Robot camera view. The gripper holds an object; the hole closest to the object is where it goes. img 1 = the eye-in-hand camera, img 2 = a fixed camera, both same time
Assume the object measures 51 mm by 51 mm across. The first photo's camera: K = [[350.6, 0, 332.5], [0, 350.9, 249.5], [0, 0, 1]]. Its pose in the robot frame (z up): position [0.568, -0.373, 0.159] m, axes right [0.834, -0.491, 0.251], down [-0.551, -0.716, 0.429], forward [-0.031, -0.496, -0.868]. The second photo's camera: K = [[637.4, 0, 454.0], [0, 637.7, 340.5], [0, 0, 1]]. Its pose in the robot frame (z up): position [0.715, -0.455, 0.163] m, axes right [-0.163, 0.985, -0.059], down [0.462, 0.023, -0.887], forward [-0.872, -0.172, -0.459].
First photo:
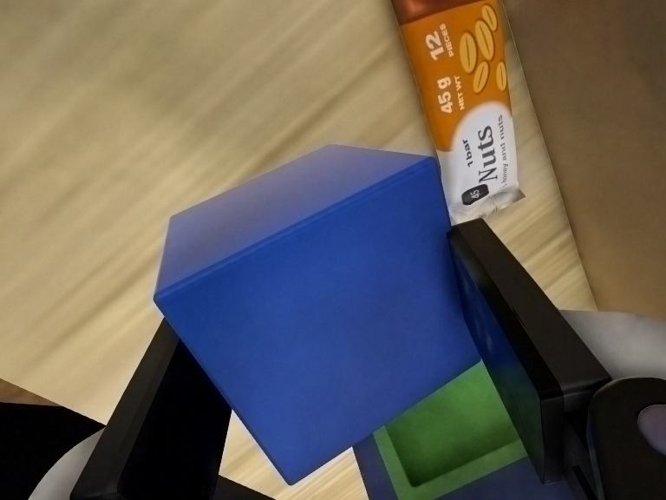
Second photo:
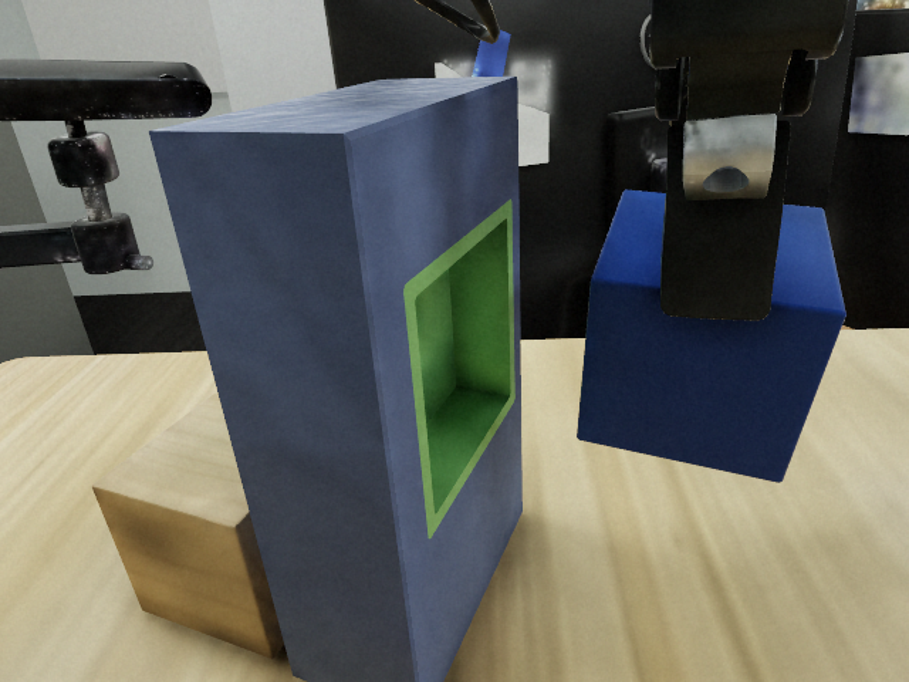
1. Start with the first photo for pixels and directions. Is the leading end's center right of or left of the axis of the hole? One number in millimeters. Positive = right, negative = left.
-29.7
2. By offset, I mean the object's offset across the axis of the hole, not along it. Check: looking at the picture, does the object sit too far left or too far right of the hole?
Too far left
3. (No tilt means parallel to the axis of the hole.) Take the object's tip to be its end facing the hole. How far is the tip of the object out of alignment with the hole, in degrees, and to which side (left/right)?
4 degrees, right
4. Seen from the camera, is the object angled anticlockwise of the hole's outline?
Yes
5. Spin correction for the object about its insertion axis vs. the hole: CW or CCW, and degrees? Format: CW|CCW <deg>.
CW 9
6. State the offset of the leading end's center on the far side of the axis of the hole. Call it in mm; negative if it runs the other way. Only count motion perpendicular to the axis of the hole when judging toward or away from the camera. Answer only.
-9.0
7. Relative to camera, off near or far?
Near
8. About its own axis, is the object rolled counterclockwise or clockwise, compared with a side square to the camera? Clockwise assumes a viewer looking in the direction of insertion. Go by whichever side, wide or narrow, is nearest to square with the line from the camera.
Counterclockwise
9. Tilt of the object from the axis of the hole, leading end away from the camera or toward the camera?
Toward
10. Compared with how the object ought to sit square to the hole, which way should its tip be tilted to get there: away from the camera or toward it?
Away from the camera
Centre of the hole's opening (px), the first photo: [451, 366]
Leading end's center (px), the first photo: [347, 355]
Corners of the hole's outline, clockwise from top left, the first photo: [348, 343], [476, 289], [602, 400], [411, 489]
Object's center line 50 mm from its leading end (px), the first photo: [274, 196]
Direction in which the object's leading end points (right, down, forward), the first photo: [0.34, 0.83, 0.44]
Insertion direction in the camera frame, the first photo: [0.28, 0.83, 0.49]
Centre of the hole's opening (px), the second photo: [473, 357]
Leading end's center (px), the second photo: [599, 311]
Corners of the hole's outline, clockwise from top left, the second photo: [414, 297], [507, 217], [510, 395], [434, 516]
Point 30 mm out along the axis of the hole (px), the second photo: [591, 375]
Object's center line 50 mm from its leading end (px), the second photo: [799, 342]
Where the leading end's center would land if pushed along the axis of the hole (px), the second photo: [511, 301]
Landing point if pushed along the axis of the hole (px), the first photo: [368, 409]
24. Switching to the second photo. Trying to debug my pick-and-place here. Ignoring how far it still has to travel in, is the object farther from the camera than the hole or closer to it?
Farther
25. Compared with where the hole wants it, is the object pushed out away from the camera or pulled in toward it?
Pushed out
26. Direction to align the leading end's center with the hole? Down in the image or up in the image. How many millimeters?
Down, 16.3 mm
